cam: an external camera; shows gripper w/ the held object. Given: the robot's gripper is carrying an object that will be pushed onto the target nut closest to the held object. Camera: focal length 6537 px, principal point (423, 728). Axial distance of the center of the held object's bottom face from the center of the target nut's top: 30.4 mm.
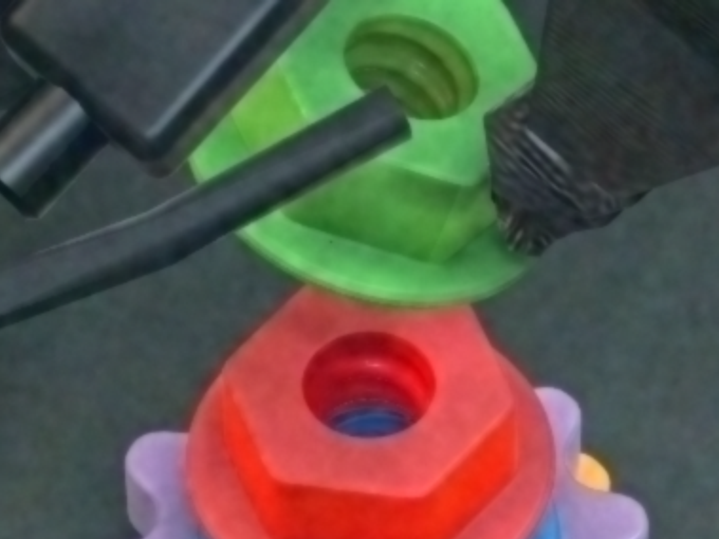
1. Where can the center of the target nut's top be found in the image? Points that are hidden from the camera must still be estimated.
(369, 382)

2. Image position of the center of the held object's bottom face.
(367, 165)

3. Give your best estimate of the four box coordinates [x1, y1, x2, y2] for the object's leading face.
[179, 20, 553, 315]

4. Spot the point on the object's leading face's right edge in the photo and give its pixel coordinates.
(554, 205)

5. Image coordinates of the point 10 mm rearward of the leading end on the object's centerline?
(401, 89)

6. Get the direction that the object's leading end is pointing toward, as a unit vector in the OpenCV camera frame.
[-0.30, 0.60, 0.74]

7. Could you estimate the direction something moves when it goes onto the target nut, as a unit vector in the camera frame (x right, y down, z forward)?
[-0.01, 0.57, 0.82]

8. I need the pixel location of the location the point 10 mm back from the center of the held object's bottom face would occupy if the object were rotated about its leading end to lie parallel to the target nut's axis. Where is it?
(367, 91)

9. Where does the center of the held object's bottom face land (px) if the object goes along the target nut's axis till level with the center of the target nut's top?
(367, 379)

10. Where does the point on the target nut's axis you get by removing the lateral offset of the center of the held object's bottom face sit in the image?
(369, 169)

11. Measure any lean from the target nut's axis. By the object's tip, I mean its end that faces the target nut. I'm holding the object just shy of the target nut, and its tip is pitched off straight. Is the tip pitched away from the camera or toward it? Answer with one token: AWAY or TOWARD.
TOWARD

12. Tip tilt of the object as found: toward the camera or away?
As found, the tip is tilted 4° toward the camera.

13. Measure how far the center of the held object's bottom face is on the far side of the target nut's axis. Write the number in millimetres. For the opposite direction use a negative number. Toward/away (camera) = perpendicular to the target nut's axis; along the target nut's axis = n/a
0.4

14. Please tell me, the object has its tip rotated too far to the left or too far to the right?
Too far to the left.

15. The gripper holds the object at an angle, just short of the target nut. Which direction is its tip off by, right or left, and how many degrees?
Left, 17 degrees

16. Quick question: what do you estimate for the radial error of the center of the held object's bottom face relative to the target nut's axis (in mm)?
0.4 mm
